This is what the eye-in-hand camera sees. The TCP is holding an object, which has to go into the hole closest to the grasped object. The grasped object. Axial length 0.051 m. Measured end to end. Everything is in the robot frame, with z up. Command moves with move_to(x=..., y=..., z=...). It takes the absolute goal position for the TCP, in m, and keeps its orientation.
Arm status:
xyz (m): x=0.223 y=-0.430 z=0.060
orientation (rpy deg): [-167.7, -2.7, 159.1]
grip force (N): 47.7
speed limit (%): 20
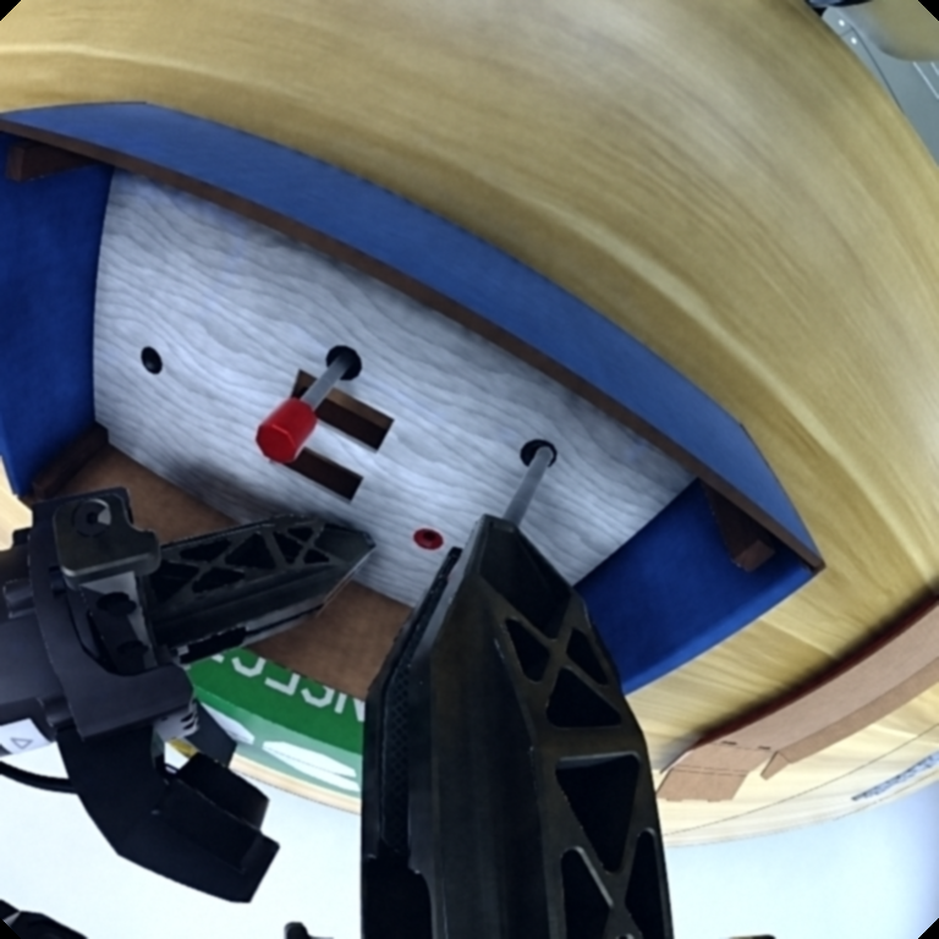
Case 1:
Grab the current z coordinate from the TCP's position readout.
0.060
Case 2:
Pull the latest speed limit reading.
20%
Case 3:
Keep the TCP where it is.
move_to(x=0.223, y=-0.430, z=0.060)
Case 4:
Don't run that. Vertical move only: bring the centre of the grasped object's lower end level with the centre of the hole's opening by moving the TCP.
move_to(x=0.223, y=-0.430, z=0.054)
